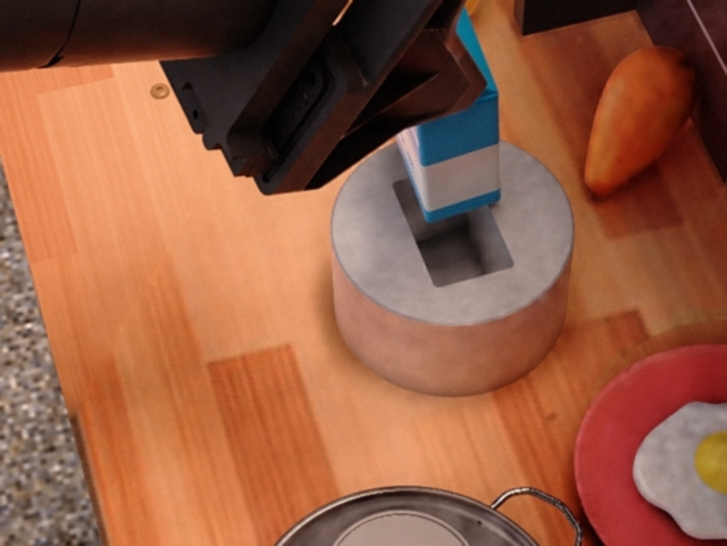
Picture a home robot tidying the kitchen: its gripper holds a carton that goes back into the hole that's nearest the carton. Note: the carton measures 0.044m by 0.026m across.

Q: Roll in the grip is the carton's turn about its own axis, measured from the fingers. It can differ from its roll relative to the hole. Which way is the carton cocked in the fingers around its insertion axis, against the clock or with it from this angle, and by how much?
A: With the clock, 7°
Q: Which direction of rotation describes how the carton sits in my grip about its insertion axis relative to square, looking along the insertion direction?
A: Clockwise
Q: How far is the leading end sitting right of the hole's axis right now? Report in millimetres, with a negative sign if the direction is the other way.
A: -3
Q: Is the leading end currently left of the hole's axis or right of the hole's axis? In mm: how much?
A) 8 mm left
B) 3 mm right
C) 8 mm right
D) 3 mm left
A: D
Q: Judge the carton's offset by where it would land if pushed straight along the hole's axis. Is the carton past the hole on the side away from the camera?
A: Yes
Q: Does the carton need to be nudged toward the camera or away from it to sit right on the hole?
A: Toward it
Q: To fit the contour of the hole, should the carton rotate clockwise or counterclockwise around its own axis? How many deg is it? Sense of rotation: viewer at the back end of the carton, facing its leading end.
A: counterclockwise, 1°
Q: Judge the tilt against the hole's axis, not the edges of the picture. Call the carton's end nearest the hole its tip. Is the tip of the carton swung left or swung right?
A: It's swung right.
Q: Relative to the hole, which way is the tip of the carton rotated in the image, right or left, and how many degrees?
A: Right, 2 degrees
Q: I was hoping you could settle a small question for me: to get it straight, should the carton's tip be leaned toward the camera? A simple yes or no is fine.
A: Yes
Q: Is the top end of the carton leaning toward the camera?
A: Yes
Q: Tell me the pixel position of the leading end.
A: [443, 156]
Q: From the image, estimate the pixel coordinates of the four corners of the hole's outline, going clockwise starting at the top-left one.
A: [390, 182], [468, 162], [515, 266], [435, 288]
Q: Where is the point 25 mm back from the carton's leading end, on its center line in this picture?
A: [440, 121]
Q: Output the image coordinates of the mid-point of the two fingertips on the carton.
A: [442, 30]
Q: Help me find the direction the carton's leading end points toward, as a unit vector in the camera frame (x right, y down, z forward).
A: [0.07, 0.40, 0.91]
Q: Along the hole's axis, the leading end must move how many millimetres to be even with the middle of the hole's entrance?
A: 6 mm
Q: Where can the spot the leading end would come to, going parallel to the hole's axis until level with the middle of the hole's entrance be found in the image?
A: [443, 168]
